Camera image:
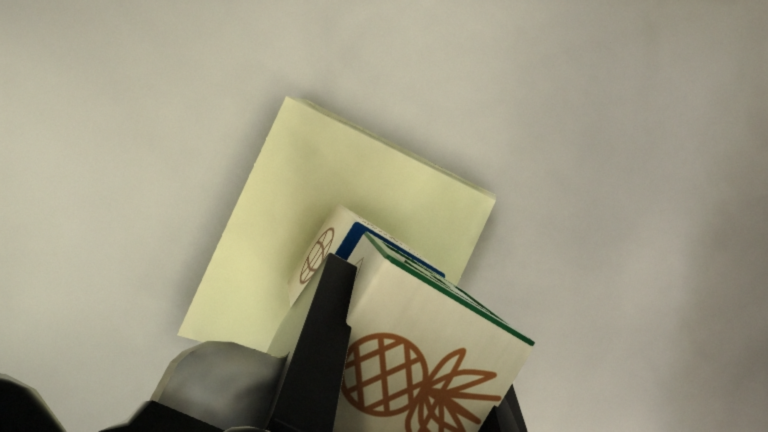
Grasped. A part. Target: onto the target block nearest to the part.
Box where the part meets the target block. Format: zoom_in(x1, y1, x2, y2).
zoom_in(220, 90, 560, 430)
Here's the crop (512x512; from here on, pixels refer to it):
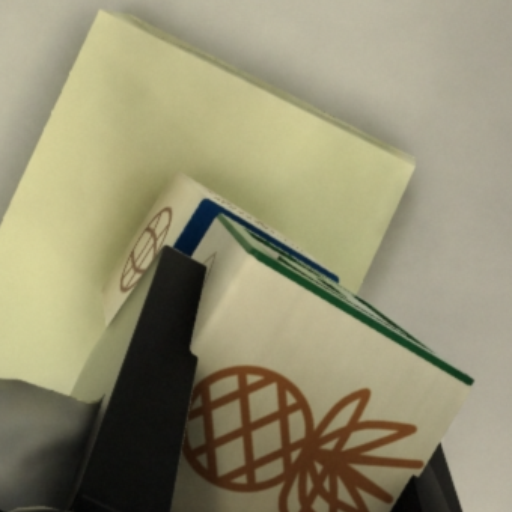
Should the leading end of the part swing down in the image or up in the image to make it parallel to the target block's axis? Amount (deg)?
6° up
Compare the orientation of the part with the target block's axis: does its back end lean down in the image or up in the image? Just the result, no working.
Up
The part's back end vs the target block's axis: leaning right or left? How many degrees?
6° left
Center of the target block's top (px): (231, 313)
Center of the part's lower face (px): (249, 343)
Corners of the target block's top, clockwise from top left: (205, 195), (342, 277), (254, 419), (108, 352)
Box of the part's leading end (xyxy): [113, 211, 376, 468]
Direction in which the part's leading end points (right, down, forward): [-0.16, -0.09, 0.98]
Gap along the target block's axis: 1.08 cm
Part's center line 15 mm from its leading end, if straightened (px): (282, 392)
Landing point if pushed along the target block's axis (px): (231, 316)
